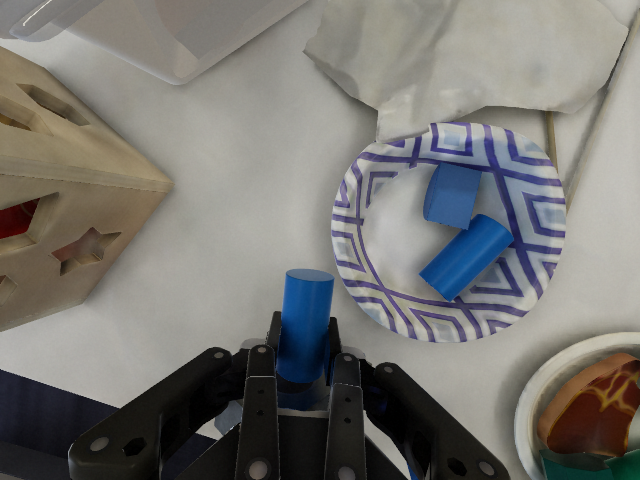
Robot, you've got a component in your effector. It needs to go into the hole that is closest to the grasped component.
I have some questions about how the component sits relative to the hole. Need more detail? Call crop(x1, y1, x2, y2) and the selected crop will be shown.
crop(210, 280, 390, 460)
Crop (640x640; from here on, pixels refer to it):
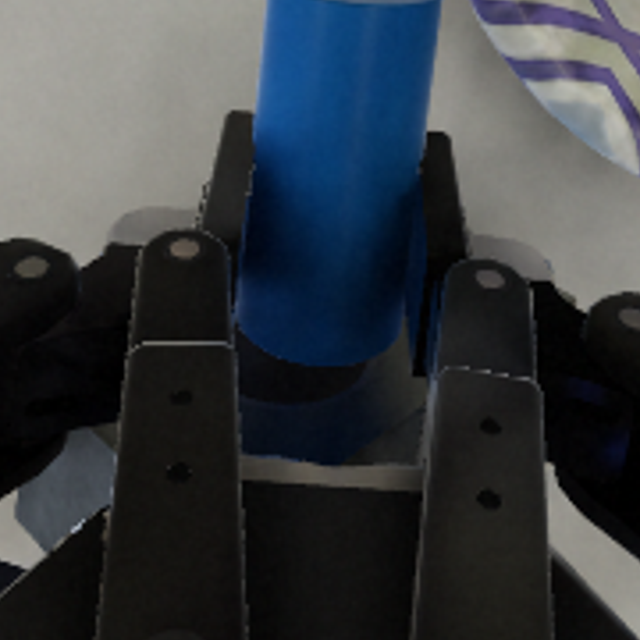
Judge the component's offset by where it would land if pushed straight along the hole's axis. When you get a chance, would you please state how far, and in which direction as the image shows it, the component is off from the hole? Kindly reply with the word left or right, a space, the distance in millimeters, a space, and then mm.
right 5.6 mm
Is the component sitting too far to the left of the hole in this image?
No
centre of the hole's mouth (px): [283, 346]
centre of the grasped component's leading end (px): [319, 314]
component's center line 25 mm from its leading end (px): [334, 178]
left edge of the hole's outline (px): [197, 337]
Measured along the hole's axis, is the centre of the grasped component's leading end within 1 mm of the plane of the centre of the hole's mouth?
no
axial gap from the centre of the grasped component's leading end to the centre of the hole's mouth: 0.69 cm
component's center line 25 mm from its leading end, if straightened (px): [336, 178]
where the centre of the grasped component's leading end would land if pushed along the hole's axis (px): [314, 350]
